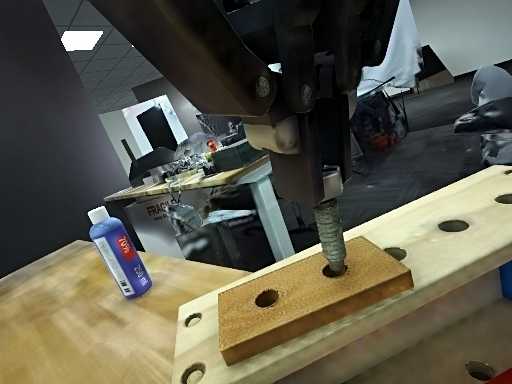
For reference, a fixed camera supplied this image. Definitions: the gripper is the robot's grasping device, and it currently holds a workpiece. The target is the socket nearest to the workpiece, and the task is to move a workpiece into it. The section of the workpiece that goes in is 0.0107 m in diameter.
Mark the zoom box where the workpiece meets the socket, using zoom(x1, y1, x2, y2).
zoom(260, 200, 380, 320)
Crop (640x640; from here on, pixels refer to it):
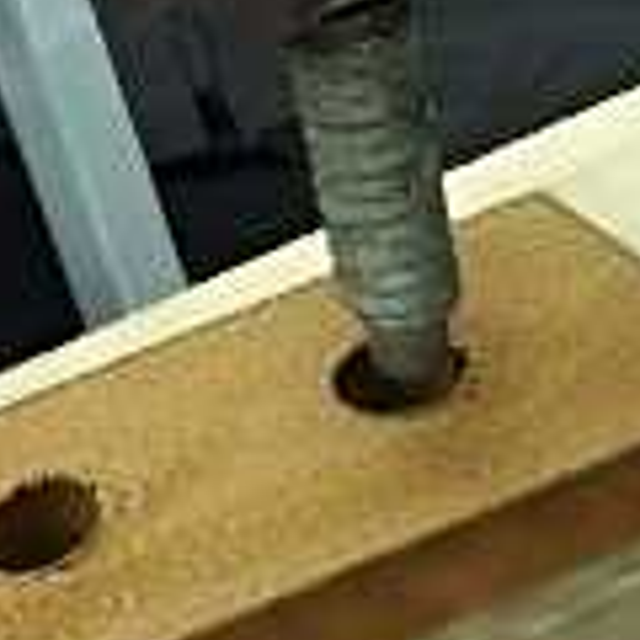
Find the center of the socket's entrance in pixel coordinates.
[397, 370]
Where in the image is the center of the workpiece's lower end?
[413, 357]
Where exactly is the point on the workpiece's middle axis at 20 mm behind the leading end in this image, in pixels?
[376, 175]
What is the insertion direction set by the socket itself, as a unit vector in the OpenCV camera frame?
[0.33, 0.91, 0.25]
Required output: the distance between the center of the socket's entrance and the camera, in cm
14.7 cm
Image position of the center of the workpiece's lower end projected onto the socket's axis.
[392, 356]
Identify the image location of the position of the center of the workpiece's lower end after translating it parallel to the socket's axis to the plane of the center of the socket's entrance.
[417, 371]
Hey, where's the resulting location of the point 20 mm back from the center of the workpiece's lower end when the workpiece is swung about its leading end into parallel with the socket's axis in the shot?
[355, 170]
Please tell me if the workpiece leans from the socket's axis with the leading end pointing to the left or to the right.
left
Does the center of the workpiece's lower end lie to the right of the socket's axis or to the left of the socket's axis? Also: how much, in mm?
right, 1.7 mm
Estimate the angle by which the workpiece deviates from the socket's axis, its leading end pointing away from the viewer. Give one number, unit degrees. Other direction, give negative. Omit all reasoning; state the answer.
5
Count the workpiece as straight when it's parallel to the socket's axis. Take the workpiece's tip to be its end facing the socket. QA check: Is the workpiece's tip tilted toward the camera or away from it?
The tip is tilted 5° away from the camera.
